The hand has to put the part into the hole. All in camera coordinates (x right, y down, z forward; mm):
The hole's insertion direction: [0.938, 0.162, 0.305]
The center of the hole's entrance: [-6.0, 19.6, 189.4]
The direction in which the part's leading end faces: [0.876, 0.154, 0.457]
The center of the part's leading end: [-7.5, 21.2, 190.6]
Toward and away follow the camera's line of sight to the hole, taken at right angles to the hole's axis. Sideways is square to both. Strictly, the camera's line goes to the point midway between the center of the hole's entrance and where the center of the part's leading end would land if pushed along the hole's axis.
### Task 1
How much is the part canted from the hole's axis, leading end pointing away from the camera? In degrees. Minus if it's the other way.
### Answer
9
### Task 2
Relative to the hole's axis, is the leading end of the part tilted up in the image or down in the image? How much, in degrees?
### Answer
up, 1°
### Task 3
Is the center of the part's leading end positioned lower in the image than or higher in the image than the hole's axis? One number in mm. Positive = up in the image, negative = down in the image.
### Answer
-1.7
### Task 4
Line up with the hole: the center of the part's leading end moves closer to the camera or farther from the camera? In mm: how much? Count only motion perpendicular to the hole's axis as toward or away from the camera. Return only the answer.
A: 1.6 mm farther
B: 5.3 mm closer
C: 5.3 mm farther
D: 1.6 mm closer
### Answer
D
